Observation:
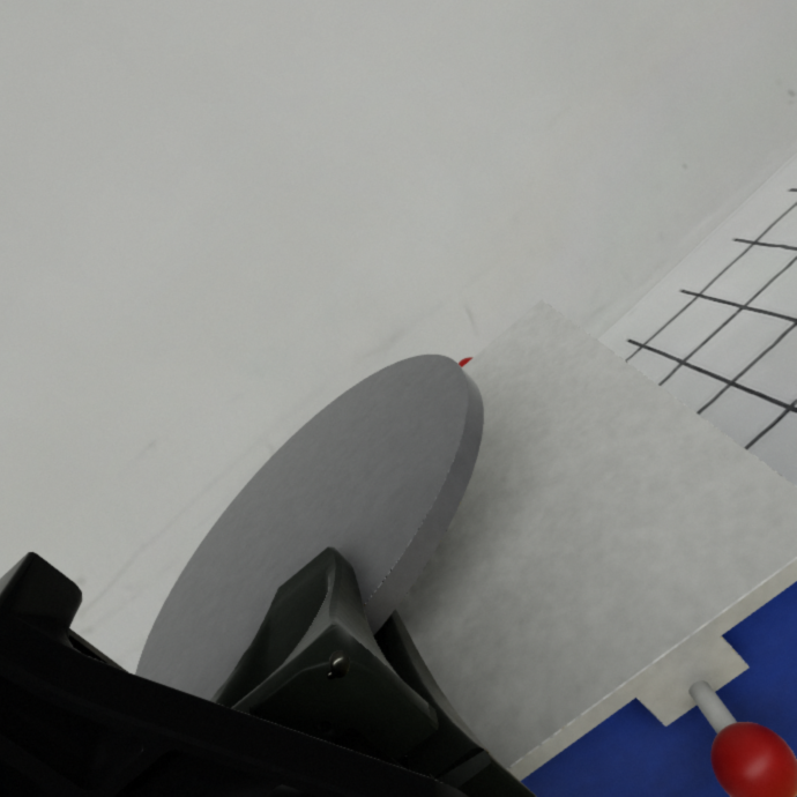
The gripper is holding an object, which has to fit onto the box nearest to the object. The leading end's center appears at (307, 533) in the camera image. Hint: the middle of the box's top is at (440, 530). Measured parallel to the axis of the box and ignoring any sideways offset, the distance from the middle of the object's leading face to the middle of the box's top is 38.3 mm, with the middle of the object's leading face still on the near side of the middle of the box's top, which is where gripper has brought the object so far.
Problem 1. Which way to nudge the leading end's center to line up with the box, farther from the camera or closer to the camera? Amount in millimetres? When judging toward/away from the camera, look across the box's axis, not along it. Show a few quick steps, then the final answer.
Leading end at (307, 533), box at (440, 530)
Gap along the axis ≈ 38.3 mm
Pushed straight on, it lands at (382, 598)
Its miss has a component of 0.6 px farther from the camera
Scale that way ≈ 1.6 px/mm
Offset = 0.6 / 1.6 = 0.4 mm
=> 0.4 mm closer
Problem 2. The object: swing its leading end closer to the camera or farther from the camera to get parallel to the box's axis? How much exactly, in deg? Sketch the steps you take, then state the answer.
If it were straight, the object would be seen about 65° from end-on
It's seen about 69° from end-on
Its tail end leans 69 - 65 = 4° farther from the camera, so its leading end points closer to the camera
=> 4° farther
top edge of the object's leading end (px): (451, 367)
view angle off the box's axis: 57°
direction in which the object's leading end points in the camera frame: [0.69, 0.68, 0.24]
